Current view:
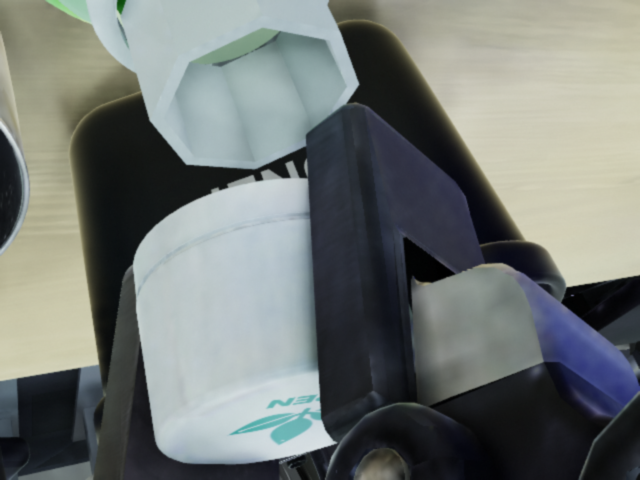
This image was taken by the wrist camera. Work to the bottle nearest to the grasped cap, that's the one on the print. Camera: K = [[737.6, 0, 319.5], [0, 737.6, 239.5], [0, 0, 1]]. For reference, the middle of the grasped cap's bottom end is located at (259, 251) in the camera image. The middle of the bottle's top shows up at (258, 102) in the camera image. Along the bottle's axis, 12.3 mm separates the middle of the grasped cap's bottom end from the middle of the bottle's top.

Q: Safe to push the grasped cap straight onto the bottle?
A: No. Tilt the grasped cap's tail end 5° to the right, pivoting on its leading end. Shift the grasped cap 0.0058 m to the right and 0.0108 m nearer to the camera. Then slide it straight on.

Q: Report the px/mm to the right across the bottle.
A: 8.8

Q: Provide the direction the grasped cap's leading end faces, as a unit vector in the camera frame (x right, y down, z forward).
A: [-0.23, -0.84, 0.48]

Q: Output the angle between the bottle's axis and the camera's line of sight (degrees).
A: 49

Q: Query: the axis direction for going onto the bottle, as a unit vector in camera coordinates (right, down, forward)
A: [-0.32, -0.81, 0.49]

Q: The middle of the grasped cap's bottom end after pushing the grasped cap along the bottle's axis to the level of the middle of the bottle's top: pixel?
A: (232, 171)

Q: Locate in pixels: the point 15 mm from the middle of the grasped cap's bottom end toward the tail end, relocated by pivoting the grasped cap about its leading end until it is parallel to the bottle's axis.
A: (298, 365)

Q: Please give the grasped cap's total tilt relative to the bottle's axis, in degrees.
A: 5
